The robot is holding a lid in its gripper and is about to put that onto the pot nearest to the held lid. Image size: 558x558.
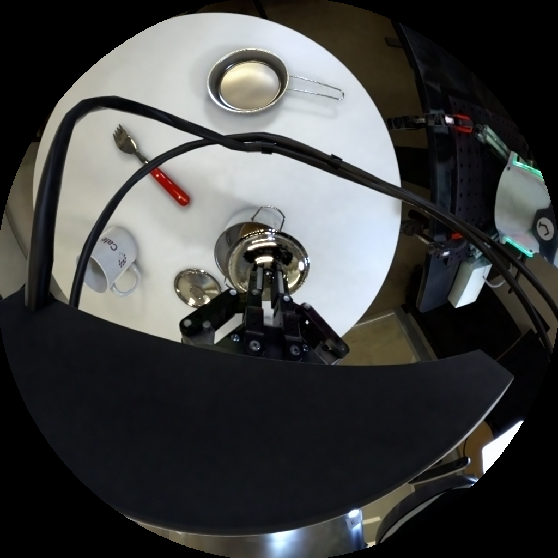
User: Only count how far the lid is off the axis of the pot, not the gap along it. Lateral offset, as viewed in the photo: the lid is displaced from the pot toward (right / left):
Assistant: Right
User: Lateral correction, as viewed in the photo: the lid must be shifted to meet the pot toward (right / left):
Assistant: Left
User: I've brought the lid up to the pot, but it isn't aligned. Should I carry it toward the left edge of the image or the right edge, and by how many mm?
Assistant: The left edge, 20.3 mm
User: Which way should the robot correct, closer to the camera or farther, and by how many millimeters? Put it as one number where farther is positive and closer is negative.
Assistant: +3.2 mm
